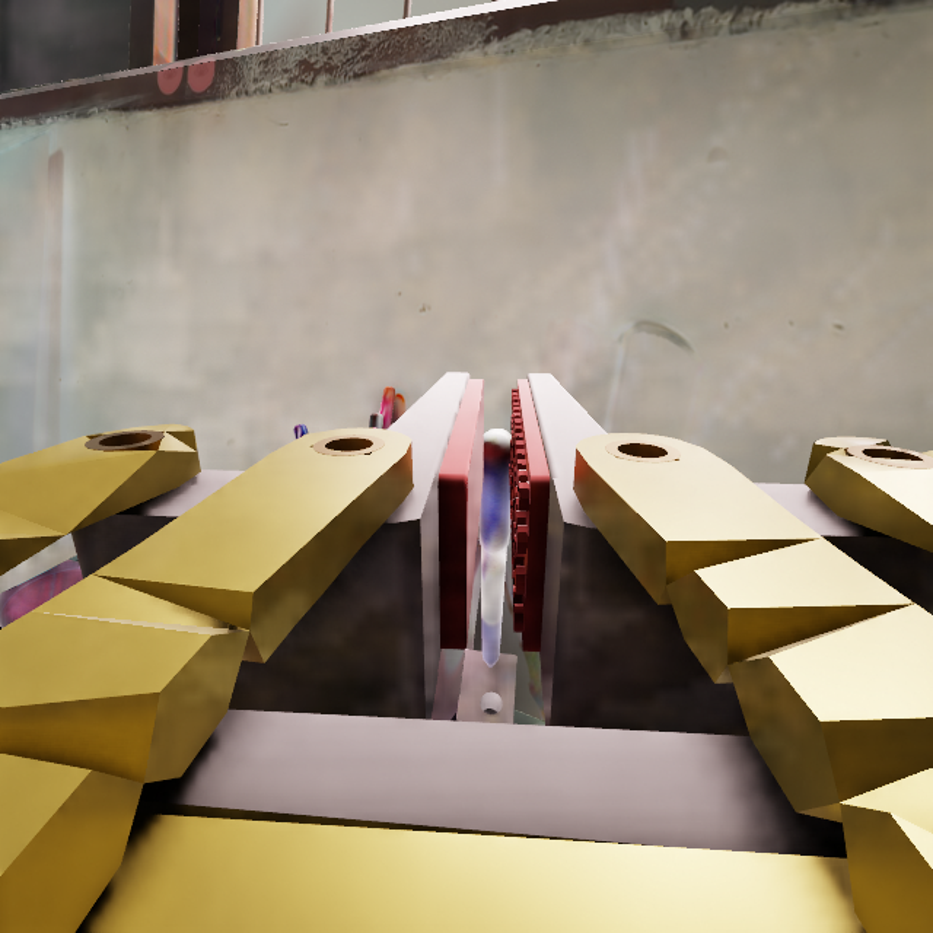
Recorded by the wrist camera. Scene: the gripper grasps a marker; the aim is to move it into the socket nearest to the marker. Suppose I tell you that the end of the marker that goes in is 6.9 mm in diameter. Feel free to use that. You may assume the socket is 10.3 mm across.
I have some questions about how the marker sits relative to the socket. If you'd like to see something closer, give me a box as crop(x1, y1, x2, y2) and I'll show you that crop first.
crop(400, 600, 550, 750)
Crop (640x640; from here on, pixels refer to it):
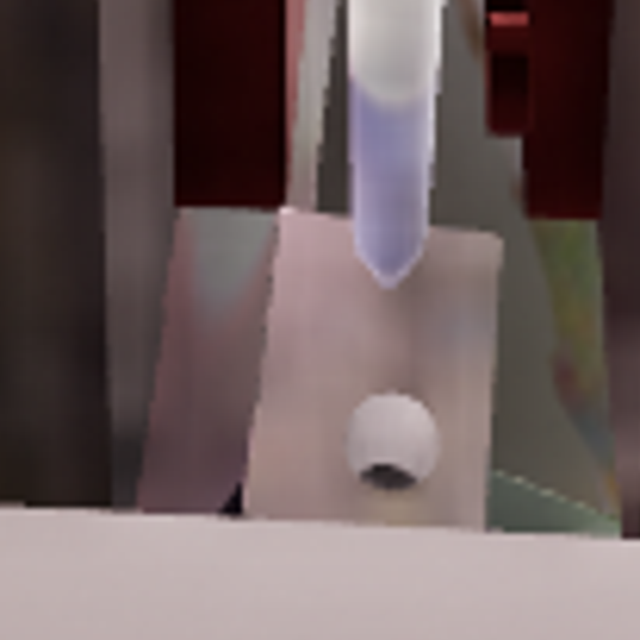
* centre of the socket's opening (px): (391, 441)
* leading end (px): (388, 281)
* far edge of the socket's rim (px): (395, 393)
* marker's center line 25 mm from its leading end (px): (390, 196)
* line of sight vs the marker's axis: 17 deg
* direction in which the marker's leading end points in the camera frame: [0.03, 0.60, 0.80]
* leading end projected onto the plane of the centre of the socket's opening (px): (378, 412)

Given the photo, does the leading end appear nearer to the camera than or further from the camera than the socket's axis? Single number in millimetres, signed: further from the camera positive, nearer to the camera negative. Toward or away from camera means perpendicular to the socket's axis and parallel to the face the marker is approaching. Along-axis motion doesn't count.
+2.9

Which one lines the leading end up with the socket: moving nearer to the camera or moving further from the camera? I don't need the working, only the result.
nearer

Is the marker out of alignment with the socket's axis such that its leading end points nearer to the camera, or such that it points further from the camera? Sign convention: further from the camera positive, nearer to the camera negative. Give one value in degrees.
+6

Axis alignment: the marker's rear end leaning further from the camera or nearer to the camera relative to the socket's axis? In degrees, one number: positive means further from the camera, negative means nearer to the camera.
-6

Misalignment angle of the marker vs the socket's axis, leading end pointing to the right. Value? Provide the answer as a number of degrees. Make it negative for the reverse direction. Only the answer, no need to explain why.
+1

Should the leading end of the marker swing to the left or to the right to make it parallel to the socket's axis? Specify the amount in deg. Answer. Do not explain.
1 deg left
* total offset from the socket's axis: 3.4 mm
